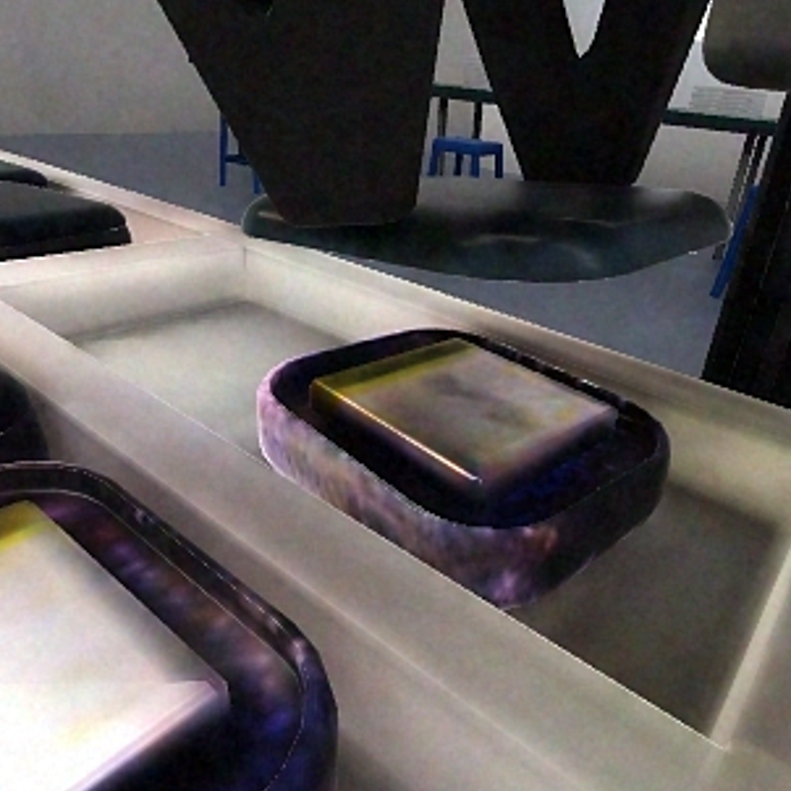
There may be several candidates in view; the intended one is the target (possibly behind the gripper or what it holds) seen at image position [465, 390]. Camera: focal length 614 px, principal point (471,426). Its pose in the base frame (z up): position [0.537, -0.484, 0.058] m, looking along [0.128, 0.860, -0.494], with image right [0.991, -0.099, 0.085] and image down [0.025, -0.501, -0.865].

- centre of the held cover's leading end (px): (481,230)
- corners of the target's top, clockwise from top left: (304,376), (457,331), (624,403), (478,483)
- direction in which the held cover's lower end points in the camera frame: [0.00, 0.90, 0.44]
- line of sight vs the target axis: 64°
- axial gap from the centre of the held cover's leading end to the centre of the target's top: 19 mm
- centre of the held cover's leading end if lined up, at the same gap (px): (479,230)
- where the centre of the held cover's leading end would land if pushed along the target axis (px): (466,390)
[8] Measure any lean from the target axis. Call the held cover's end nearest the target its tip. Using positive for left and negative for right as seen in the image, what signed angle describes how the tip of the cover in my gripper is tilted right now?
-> -5°
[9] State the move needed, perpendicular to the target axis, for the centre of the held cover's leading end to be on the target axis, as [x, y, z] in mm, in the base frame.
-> [-0.1, -0.1, 0.0]
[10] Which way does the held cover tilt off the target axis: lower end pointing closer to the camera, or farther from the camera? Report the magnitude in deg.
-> 4° closer
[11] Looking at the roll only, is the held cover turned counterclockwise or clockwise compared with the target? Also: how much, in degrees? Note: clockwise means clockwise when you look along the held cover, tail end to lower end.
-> 3° counterclockwise
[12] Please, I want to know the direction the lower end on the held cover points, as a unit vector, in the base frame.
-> [0.08, -0.08, -0.99]
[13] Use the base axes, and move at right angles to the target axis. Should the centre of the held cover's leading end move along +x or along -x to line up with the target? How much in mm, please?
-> 0 mm
